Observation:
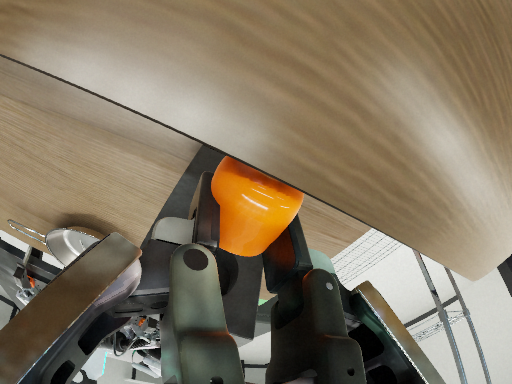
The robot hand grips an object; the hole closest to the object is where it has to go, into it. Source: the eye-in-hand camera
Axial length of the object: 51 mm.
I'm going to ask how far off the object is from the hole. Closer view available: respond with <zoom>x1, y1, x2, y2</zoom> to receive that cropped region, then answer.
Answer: <zoom>80, 80, 300, 300</zoom>
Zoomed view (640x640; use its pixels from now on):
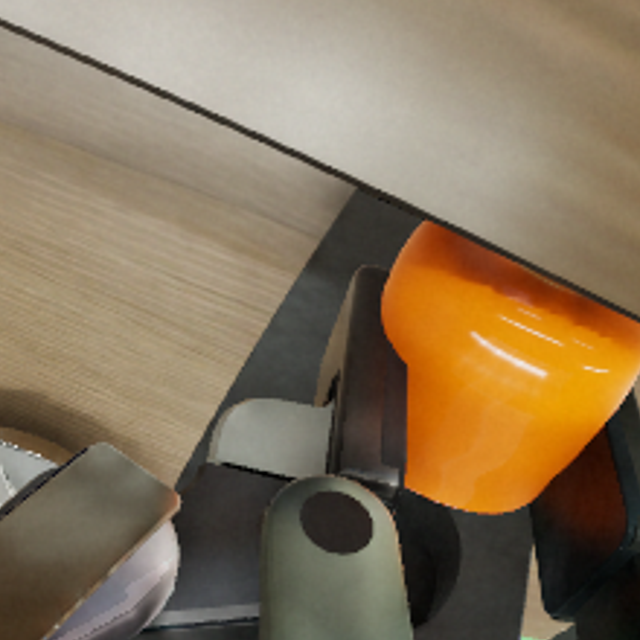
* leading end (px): [450, 423]
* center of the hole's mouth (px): [366, 537]
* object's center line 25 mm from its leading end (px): [524, 302]
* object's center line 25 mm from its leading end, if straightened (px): [527, 302]
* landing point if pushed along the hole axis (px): [379, 535]

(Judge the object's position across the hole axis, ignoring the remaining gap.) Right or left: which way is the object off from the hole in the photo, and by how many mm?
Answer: Right, 1.8 mm

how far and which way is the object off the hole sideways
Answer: 1.8 mm right

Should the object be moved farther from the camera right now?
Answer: No
